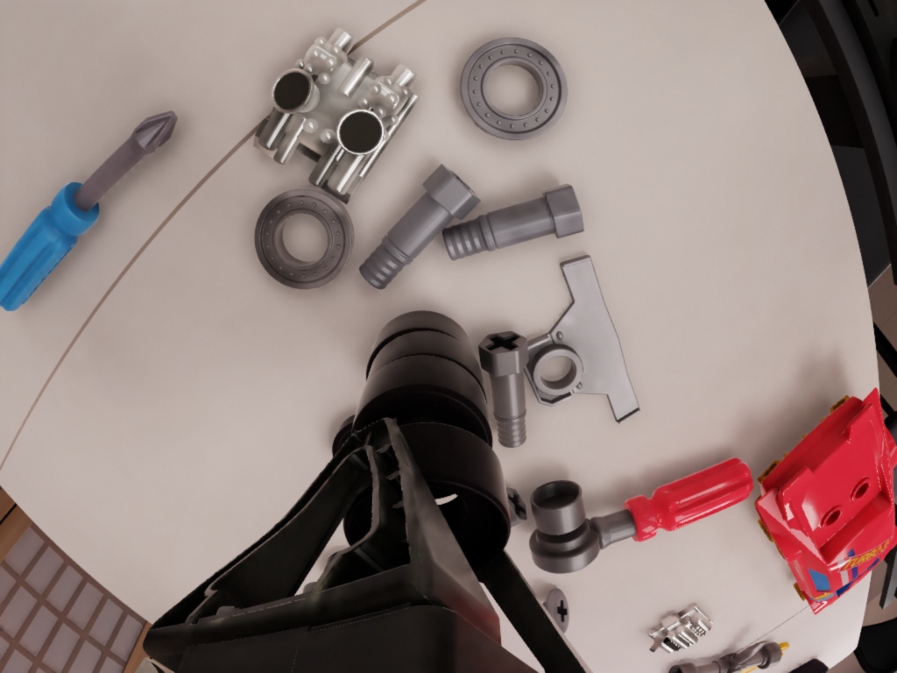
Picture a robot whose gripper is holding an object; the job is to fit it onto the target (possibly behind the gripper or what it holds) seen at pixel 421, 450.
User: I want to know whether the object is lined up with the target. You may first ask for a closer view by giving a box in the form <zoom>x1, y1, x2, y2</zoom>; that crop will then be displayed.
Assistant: <zoom>270, 290, 550, 570</zoom>
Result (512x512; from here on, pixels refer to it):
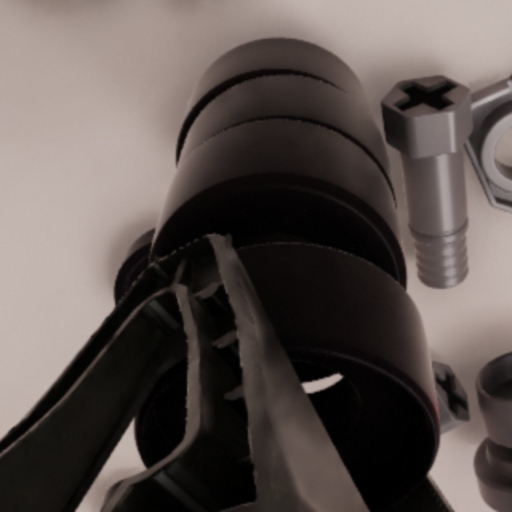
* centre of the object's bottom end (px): [289, 343]
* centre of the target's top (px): [276, 293]
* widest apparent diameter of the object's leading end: 268 px
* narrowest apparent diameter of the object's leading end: 191 px
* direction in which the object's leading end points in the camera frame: [-0.02, -0.45, 0.89]
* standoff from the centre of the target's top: 7.4 mm
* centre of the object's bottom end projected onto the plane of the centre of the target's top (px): [289, 316]
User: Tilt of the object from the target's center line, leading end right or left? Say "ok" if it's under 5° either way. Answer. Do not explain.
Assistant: ok
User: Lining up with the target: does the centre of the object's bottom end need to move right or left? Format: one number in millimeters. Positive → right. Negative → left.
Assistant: -2.3
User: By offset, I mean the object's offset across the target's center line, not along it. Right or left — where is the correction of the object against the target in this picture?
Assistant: Left
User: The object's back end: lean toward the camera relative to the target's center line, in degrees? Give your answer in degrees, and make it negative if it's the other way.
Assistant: -5
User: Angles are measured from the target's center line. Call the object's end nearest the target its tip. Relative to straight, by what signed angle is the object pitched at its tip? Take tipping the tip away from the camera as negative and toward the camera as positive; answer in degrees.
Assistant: +5°
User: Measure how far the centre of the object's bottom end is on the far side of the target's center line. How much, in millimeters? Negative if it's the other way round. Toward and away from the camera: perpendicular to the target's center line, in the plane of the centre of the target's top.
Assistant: +4.7
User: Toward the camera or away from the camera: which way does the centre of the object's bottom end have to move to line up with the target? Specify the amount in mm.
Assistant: toward, 4.7 mm
